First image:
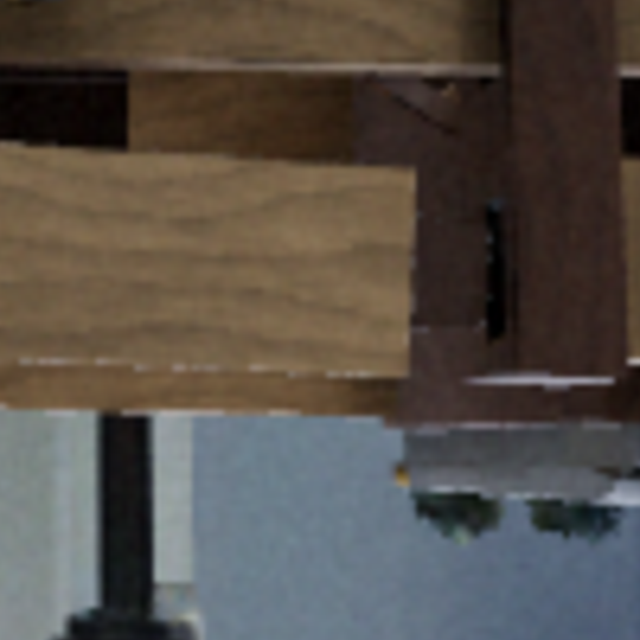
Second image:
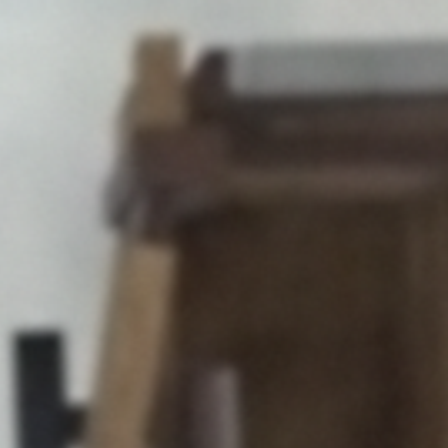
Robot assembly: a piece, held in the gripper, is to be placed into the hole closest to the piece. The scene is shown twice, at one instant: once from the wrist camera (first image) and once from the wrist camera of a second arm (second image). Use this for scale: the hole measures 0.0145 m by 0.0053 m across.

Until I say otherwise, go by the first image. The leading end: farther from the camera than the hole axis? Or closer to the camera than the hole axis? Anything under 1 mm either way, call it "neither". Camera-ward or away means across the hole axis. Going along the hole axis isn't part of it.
closer

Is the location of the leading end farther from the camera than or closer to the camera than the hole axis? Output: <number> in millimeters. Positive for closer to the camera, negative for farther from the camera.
2.5

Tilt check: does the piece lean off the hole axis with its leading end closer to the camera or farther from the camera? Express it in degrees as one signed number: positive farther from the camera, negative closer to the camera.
12

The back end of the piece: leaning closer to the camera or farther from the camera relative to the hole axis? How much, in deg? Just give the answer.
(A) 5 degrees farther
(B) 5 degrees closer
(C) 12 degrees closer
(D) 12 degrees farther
C

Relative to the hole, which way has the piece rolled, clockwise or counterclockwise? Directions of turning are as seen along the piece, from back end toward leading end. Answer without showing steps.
clockwise

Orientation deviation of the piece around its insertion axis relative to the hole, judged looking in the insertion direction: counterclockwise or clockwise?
clockwise

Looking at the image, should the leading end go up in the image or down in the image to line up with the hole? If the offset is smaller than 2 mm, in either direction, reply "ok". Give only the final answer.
ok
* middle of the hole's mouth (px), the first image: [494, 271]
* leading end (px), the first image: [481, 276]
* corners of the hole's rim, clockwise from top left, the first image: [484, 208], [500, 202], [503, 336], [488, 338]
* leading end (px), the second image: [152, 199]
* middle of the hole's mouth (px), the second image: [163, 189]
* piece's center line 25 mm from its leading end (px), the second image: [133, 316]
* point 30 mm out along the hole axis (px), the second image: [170, 331]
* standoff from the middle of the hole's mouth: 2.1 mm
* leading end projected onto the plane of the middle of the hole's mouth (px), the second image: [152, 189]
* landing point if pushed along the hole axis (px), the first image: [501, 276]
